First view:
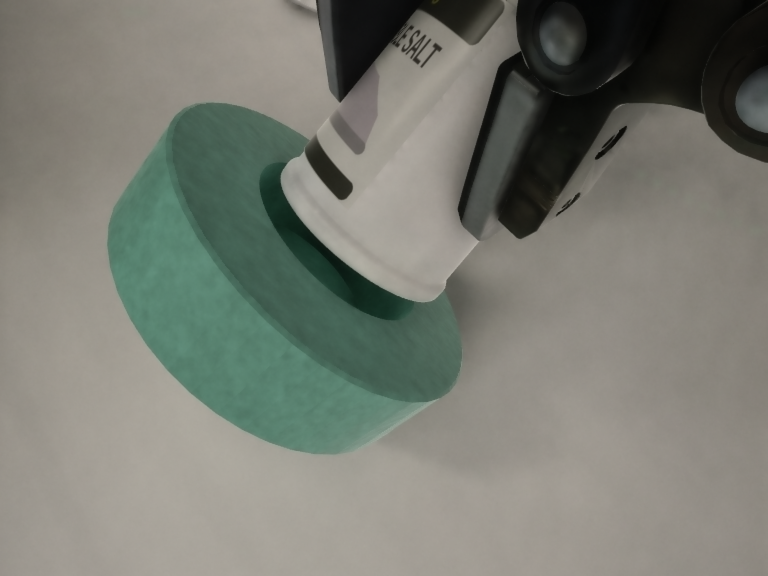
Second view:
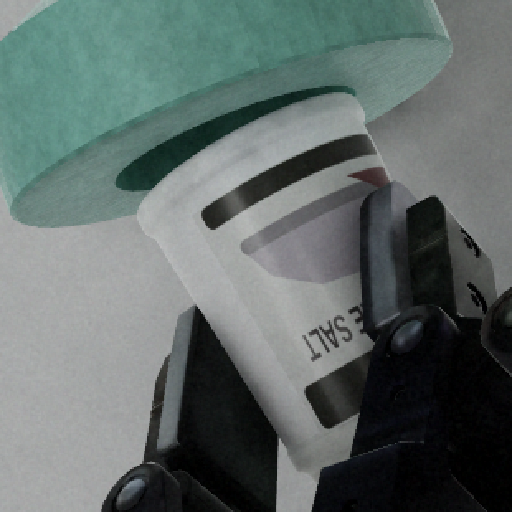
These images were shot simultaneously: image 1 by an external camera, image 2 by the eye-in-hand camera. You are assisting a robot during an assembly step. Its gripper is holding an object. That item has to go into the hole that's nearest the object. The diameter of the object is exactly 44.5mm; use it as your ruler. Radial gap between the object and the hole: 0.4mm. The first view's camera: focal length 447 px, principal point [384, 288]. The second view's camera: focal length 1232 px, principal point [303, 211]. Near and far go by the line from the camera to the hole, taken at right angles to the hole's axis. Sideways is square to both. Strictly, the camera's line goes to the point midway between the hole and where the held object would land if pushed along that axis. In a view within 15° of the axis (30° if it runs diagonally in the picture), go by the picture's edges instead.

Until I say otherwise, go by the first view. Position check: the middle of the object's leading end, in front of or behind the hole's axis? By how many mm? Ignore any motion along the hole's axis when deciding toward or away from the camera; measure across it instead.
2 mm behind

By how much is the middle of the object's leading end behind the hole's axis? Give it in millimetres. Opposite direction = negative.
2

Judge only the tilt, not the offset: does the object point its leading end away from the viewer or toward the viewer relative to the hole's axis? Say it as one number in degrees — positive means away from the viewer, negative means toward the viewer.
-5

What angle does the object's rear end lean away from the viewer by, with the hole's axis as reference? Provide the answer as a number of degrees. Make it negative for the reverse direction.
5

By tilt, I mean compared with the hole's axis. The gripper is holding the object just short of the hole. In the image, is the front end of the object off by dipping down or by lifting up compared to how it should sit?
down

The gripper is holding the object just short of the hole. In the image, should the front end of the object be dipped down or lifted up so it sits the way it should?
up
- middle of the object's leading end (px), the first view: [361, 235]
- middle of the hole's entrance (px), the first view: [345, 238]
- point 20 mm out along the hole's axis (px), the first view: [408, 176]
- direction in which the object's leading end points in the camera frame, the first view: [-0.64, 0.69, 0.34]
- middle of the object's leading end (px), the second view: [245, 155]
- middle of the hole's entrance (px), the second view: [237, 140]
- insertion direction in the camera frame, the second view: [-0.36, -0.92, 0.13]
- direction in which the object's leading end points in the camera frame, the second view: [-0.48, -0.87, 0.14]
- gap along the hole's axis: 2 mm
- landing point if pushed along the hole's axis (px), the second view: [240, 143]
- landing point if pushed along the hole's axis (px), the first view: [354, 241]

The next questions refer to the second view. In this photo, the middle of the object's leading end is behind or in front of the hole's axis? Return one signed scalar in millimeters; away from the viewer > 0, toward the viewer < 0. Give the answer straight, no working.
3
